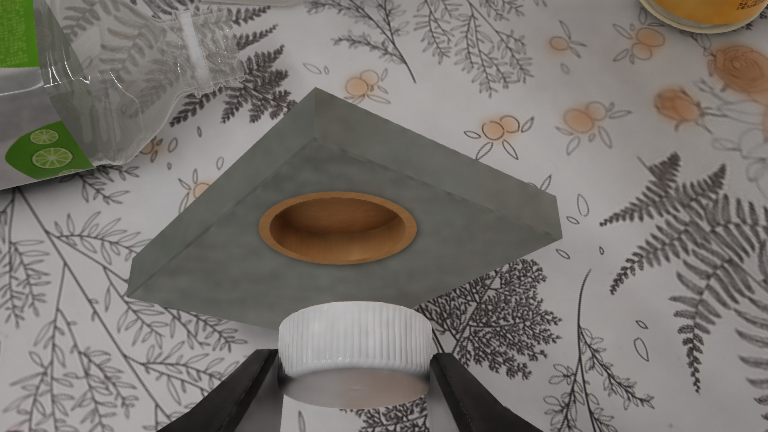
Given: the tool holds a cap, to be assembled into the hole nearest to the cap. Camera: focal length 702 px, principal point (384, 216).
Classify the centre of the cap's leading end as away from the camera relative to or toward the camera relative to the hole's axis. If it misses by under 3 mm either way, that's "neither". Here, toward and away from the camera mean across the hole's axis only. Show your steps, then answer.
Leading end at (355, 330), hole at (338, 231)
Gap along the axis ≈ 28.4 mm
Pushed straight in, it lands at (355, 215)
Its miss has a component of 16.5 px toward the camera
Scale that way ≈ 1.95 px/mm
Offset = 16.5 / 1.95 = 8.5 mm
Answer: toward
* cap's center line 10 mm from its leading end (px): (355, 375)
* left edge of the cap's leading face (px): (279, 330)
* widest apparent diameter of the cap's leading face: 152 px
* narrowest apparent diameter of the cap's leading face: 55 px
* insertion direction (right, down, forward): [-0.02, -0.88, 0.48]
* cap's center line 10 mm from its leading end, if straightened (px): (355, 376)
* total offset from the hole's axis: 9.4 mm
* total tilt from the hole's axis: 1°
